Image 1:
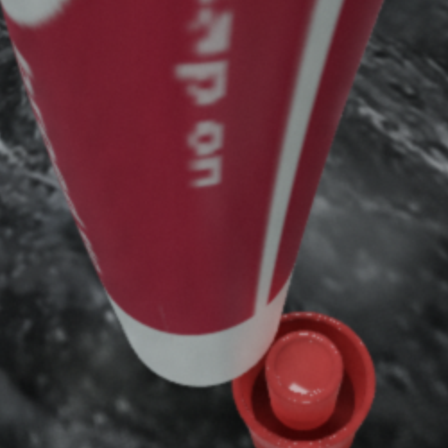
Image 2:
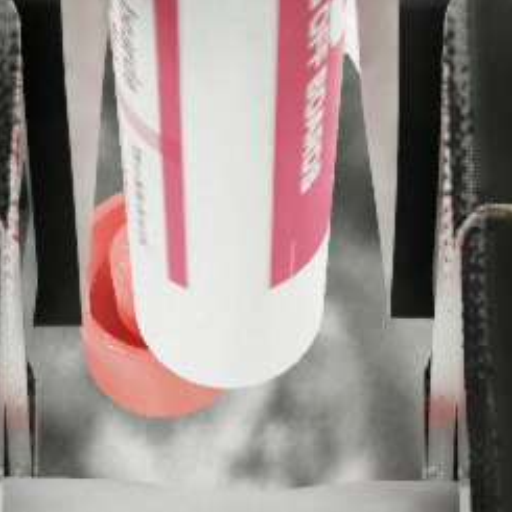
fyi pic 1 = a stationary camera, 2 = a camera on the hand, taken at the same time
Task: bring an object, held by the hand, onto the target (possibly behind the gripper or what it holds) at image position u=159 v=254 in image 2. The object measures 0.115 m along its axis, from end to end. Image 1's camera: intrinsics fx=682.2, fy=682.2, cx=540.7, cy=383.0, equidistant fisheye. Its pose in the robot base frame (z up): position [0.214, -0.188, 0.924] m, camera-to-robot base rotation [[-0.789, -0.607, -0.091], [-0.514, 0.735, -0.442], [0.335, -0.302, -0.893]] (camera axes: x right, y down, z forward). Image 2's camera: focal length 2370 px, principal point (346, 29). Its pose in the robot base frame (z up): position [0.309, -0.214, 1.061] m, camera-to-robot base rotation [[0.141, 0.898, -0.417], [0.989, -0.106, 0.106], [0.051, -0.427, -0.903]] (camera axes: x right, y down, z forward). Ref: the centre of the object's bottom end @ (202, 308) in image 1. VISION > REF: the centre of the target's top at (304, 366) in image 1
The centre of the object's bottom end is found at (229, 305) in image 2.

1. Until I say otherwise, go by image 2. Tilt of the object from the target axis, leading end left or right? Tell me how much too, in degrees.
0°
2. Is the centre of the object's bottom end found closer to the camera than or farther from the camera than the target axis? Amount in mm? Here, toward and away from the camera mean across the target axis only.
Closer, 9 mm
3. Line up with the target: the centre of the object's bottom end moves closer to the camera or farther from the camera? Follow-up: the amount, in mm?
Farther, 9 mm
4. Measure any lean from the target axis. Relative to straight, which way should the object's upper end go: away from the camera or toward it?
Its upper end should go toward the camera.
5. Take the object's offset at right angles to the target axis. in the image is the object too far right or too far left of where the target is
too far right
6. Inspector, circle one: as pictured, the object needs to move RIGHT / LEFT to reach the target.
Left
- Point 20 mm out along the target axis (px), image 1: (307, 296)
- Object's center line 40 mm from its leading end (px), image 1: (192, 64)
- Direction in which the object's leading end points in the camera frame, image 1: [-0.43, 0.22, 0.88]
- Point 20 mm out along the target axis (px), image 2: (155, 177)
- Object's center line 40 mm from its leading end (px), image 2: (228, 74)
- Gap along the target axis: 12 mm
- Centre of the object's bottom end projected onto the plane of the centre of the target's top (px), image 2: (228, 346)
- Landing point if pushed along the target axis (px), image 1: (213, 348)
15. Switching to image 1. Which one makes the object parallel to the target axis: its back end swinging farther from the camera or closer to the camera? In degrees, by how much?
Farther, 6°
